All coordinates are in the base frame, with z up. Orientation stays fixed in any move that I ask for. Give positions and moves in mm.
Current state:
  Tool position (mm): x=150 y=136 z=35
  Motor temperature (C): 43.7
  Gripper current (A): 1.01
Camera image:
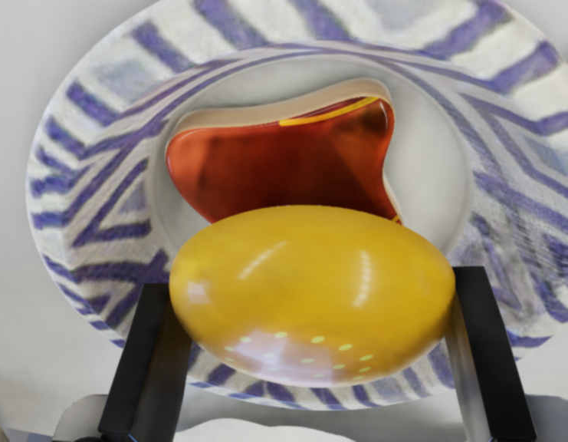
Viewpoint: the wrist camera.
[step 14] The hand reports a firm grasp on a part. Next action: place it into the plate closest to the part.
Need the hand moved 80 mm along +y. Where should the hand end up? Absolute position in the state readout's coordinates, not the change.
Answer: x=150 y=216 z=35
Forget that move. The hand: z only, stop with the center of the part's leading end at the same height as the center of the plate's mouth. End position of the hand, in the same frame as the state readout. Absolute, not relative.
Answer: x=150 y=136 z=29
